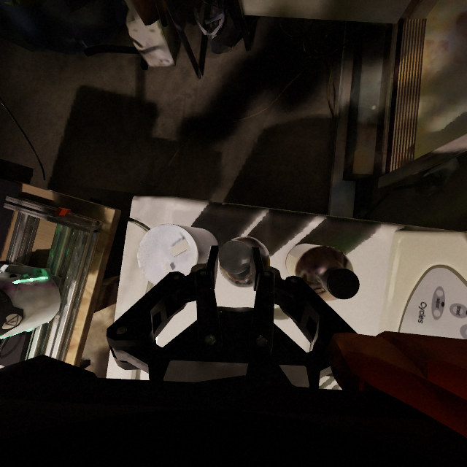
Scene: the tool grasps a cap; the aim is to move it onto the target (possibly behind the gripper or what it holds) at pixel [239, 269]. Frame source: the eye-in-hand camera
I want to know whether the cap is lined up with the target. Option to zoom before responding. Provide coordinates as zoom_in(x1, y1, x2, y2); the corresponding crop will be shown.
zoom_in(170, 210, 270, 310)
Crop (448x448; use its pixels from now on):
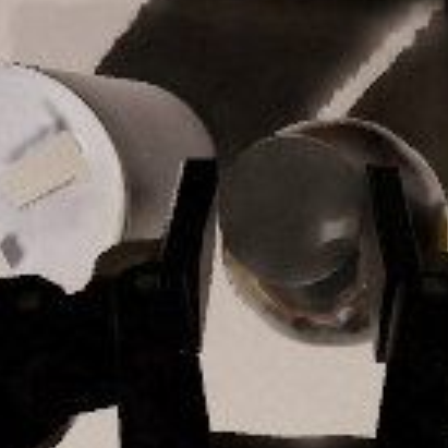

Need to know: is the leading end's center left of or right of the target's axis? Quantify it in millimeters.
left, 4 mm

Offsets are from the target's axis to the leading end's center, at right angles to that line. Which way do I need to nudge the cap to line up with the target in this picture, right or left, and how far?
Right, 4 mm

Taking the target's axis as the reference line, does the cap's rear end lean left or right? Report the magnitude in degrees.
right, 9°

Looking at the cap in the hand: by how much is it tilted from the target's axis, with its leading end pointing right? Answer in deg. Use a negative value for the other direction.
-9

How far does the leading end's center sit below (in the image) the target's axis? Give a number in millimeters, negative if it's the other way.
-14

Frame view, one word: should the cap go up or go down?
down
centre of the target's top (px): [310, 265]
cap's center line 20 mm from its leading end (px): [293, 212]
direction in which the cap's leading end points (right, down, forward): [-0.03, 0.02, 1.00]
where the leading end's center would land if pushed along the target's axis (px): [293, 201]
